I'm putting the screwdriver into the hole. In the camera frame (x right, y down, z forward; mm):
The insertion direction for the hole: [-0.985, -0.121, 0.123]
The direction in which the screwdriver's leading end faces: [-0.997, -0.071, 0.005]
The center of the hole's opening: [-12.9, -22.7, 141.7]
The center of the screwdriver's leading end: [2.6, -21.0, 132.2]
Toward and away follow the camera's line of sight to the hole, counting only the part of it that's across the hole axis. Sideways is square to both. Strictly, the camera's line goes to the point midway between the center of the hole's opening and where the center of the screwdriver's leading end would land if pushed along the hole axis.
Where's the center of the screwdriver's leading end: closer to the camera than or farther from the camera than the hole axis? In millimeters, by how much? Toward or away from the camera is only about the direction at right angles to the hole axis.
closer, 7.3 mm
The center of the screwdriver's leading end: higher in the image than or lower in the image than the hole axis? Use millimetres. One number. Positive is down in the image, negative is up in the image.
-1.4
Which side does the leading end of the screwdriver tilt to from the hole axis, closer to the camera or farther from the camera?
closer
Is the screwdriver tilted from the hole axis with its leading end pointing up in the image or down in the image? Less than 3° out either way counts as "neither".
neither
